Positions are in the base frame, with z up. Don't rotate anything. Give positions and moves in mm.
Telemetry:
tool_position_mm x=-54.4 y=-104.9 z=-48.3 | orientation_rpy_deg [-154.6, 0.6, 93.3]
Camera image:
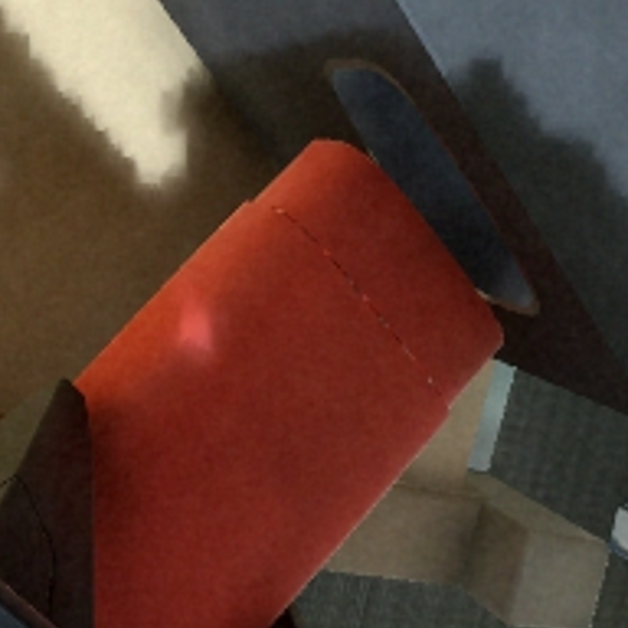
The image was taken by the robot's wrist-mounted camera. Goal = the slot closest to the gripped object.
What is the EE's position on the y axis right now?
-104.9 mm
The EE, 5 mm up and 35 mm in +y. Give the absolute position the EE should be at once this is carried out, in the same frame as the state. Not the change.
x=-54.4 y=-69.9 z=-43.3
